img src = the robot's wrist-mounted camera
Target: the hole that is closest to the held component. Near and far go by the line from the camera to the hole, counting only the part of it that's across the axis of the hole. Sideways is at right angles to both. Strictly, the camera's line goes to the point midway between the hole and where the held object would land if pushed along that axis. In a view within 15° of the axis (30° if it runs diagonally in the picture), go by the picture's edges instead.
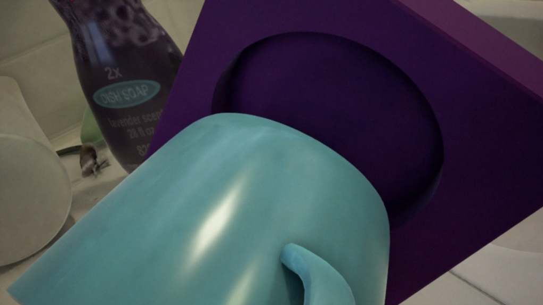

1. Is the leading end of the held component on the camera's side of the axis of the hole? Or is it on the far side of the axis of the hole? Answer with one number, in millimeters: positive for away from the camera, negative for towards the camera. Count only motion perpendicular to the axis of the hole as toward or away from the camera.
2.9
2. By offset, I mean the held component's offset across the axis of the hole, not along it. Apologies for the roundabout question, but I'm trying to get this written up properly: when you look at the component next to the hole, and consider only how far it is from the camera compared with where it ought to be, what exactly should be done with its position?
Move it closer to the camera
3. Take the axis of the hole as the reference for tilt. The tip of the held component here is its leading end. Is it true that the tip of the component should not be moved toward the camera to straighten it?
Yes
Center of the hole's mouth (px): (318, 147)
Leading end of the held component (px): (289, 178)
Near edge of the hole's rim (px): (376, 51)
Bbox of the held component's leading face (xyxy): [198, 109, 389, 233]
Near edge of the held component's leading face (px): (316, 136)
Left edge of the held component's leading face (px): (198, 128)
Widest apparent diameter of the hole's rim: 244 px
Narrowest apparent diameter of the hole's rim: 190 px
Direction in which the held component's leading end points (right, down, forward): [0.45, -0.79, 0.41]
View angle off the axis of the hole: 39.8°
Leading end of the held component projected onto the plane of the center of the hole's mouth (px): (307, 148)
